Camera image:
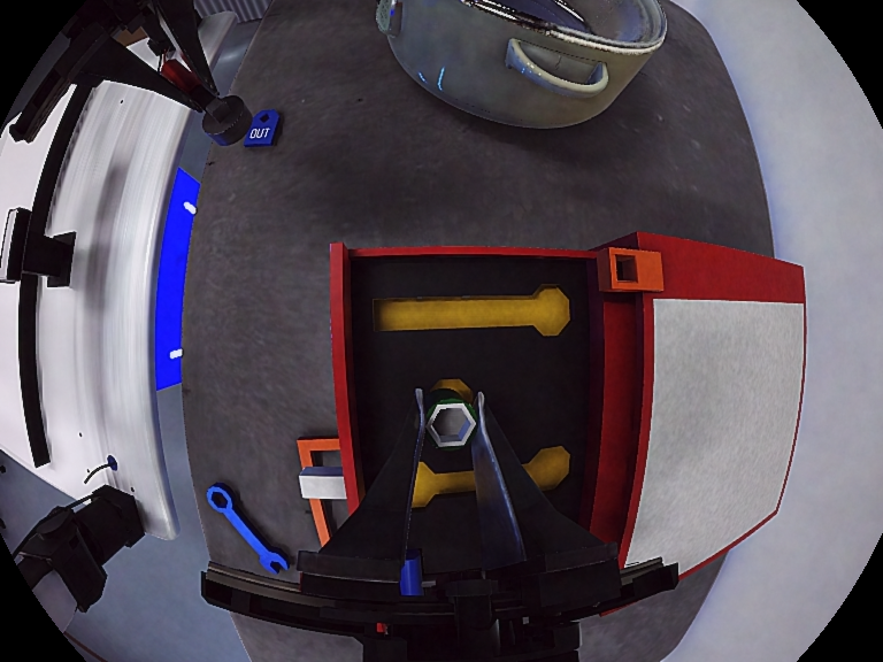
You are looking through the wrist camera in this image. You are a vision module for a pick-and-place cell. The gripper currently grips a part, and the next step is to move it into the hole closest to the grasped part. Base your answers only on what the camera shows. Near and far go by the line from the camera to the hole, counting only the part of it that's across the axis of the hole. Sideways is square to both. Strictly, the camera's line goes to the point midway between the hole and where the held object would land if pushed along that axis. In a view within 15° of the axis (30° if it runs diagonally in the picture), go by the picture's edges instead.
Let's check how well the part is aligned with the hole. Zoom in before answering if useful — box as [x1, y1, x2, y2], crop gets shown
[360, 370, 480, 490]
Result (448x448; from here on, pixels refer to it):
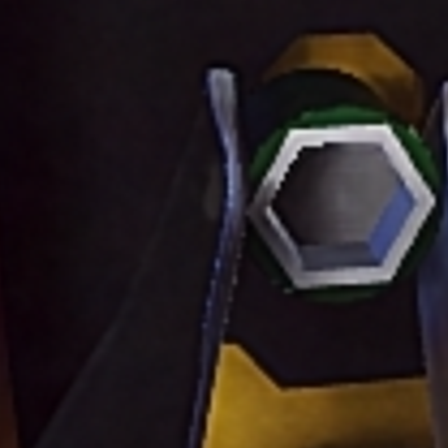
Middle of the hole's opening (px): (337, 121)
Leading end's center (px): (313, 154)
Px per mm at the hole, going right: 7.3
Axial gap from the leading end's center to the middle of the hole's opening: 0.017 m
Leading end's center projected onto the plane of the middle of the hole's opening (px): (298, 124)
